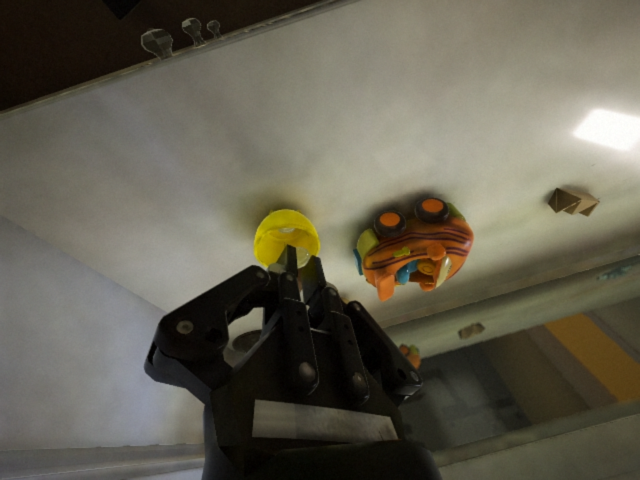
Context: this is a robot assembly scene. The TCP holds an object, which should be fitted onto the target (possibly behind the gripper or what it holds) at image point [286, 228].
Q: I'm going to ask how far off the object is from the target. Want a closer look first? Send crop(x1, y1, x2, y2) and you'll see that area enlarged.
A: crop(240, 180, 340, 280)
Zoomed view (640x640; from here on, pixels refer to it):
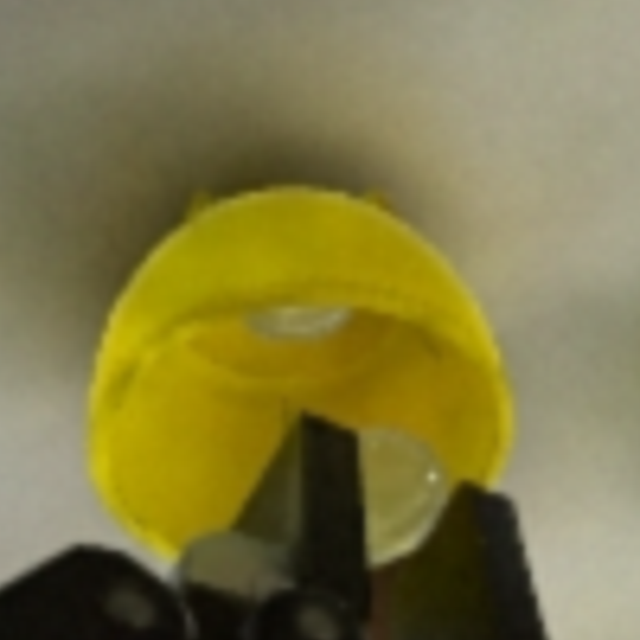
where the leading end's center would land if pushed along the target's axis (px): (340, 303)
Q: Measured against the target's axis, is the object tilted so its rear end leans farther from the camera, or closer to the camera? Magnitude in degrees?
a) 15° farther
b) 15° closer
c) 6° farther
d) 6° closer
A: b
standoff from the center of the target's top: 3.62 cm
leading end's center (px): (370, 486)
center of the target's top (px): (299, 309)
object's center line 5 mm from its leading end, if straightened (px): (375, 515)
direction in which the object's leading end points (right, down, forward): [-0.16, -0.50, 0.85]
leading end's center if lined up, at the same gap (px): (323, 493)
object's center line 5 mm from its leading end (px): (373, 508)
